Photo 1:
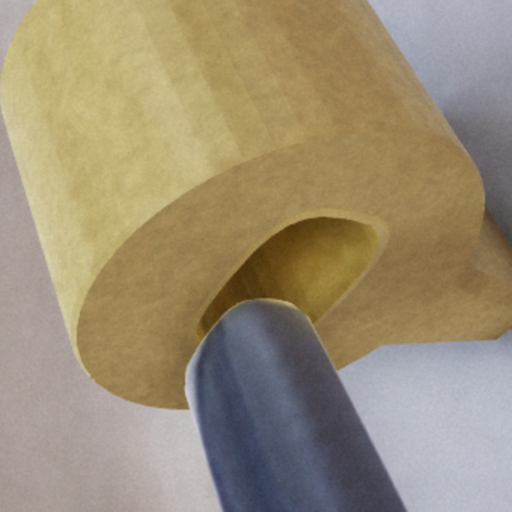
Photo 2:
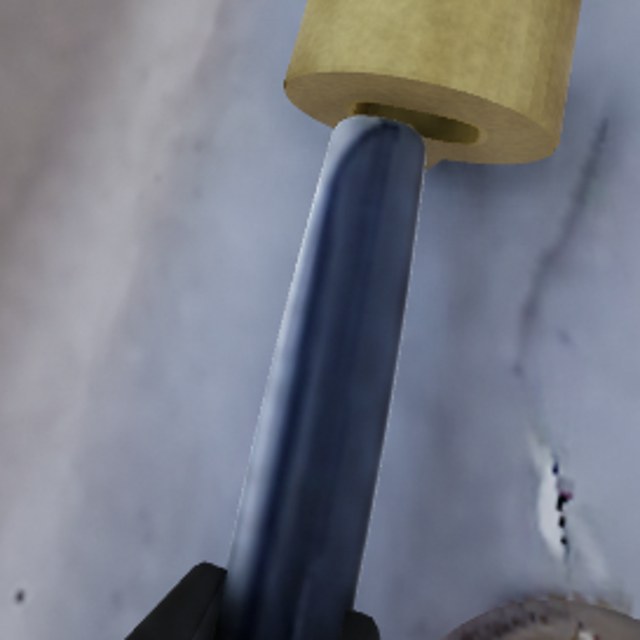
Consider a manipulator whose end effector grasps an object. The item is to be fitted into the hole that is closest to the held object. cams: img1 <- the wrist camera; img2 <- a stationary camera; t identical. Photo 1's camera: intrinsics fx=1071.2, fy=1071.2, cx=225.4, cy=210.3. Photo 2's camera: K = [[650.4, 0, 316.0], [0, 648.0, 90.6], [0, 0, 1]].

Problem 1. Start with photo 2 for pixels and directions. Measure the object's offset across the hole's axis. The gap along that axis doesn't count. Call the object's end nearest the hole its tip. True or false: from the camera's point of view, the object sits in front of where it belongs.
True
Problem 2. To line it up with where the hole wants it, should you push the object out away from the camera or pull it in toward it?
Push out
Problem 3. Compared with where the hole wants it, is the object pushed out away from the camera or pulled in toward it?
Pulled in
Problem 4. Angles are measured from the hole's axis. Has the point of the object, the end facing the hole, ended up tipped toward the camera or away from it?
Away from it
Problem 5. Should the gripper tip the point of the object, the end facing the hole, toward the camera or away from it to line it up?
Toward the camera
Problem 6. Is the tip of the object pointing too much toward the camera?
No
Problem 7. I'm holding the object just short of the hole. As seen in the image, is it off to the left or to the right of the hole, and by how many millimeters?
To the left, 4.0 mm
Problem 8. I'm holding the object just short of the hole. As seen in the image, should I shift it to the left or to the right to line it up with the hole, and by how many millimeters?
To the right, 4.0 mm
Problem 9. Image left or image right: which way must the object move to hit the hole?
Image right
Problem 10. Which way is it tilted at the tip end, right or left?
left
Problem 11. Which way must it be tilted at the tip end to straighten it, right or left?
right
